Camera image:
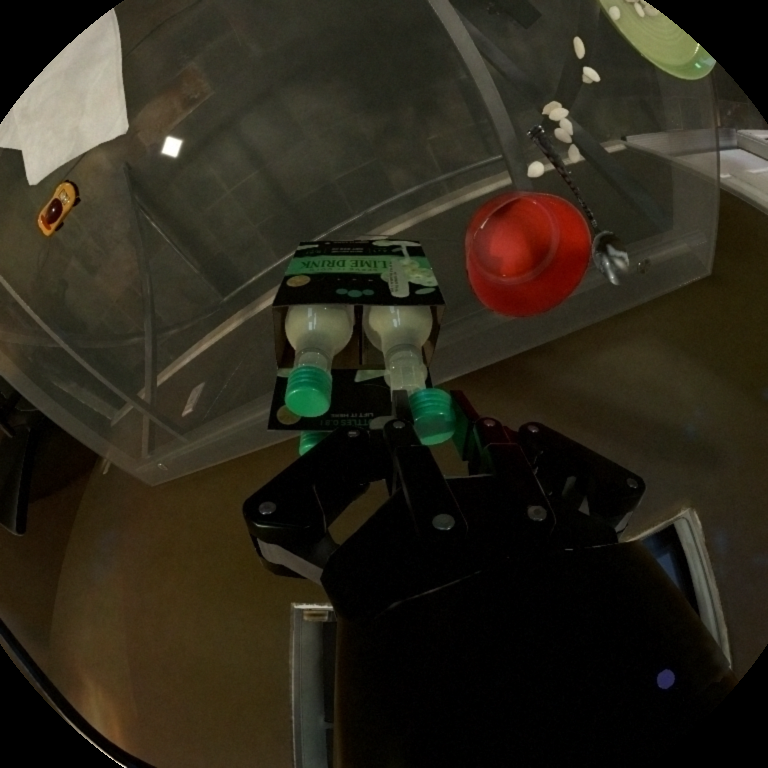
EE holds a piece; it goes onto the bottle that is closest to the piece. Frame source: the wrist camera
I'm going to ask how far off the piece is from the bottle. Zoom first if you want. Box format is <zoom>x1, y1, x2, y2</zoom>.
<zoom>370, 340, 480, 450</zoom>
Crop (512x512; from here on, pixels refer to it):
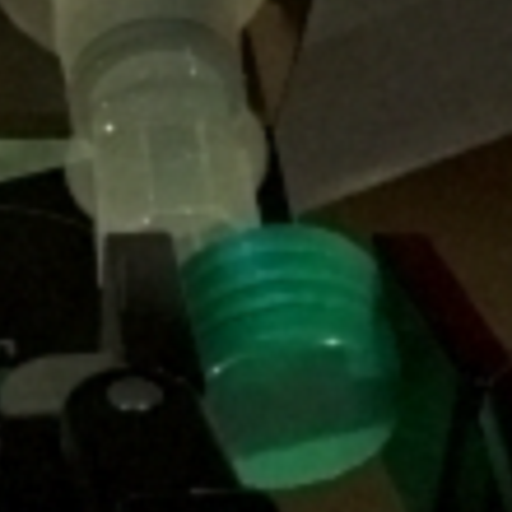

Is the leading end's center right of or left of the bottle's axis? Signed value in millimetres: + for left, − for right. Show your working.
Leading end at [271, 302], bottle at [180, 261]
Gap along the axis ≈ 8.5 mm
Pushed straight on, it lands at [260, 246]
Its miss has a component of 81.4 px right
Scale that way ≈ 8.53 px/mm
Offset = 81.4 / 8.53 = 9.5 mm
=> -9.5

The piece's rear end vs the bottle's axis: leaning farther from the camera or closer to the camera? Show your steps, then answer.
Leading end at [271, 302]
10 mm back along its center line: [281, 368]
If it were straight, that would be at [284, 373]
The difference has a component of 4.7 px closer to the camera
At about 5.35 px/mm, that's 4.7 / 5.35 = 0.9 mm
Its rear end leans asin(0.9 / 10) = 5° that way, so its leading end points farther from the camera
=> closer

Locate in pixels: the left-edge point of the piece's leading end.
[159, 319]

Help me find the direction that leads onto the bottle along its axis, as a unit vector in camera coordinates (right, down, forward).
[-0.05, -0.73, 0.68]

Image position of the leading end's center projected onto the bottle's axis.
[188, 318]
